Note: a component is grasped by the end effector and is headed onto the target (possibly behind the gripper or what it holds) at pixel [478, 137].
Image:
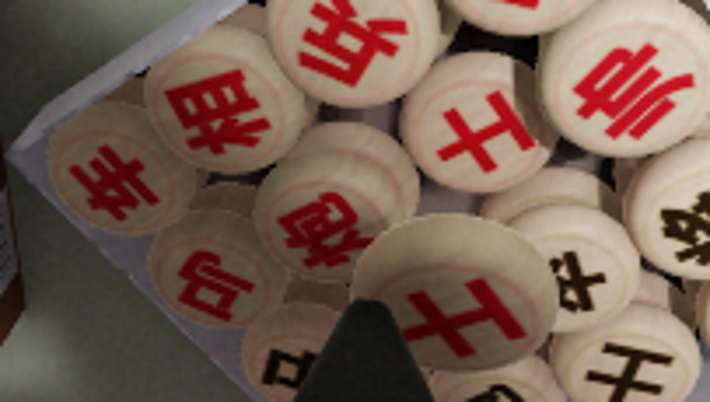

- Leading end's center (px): [454, 273]
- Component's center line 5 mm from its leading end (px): [453, 303]
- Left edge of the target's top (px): [403, 133]
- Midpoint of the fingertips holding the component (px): [365, 335]
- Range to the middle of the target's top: 14.9 cm
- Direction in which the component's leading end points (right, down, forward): [0.14, -0.66, 0.74]
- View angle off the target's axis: 33.0 deg
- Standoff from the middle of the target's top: 0.0351 m
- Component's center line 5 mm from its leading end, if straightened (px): [453, 299]
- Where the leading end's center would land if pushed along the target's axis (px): [463, 132]
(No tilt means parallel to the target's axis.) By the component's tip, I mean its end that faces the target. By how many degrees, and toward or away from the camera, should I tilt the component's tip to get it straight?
7.7 degrees, away from the camera.
